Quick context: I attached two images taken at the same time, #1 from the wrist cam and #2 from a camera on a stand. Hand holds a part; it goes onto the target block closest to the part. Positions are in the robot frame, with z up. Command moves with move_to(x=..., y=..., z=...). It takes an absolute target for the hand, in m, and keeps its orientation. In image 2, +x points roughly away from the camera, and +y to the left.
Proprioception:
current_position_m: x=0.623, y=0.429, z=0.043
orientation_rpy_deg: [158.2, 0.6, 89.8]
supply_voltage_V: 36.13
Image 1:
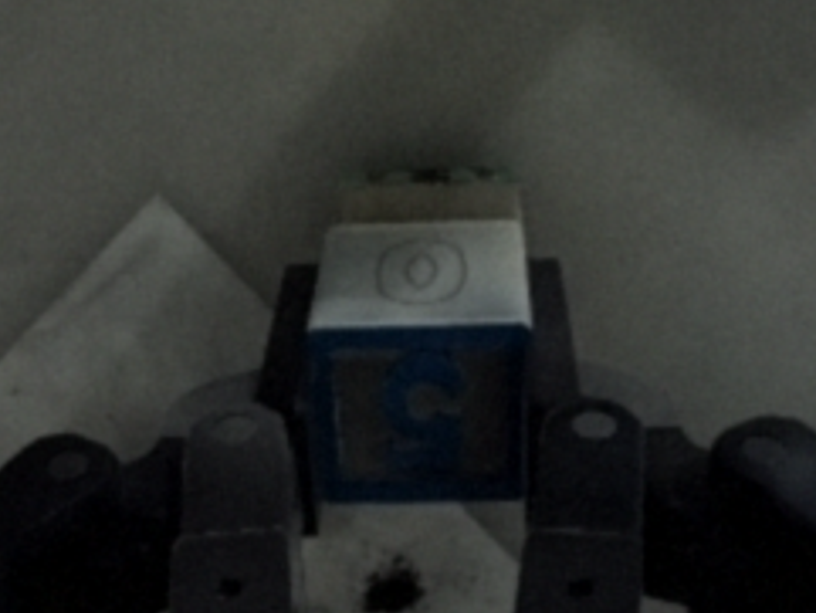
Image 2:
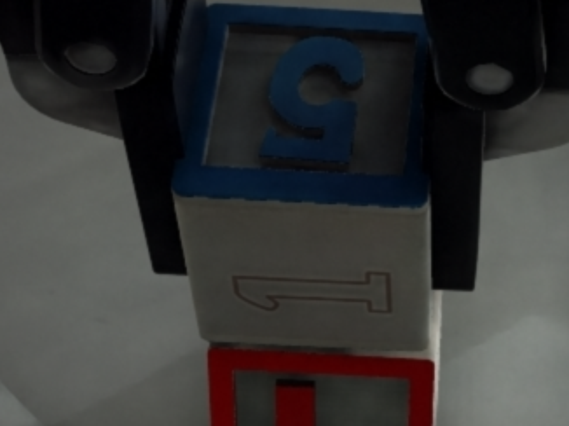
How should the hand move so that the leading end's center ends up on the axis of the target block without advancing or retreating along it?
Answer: move_to(x=0.626, y=0.428, z=0.043)
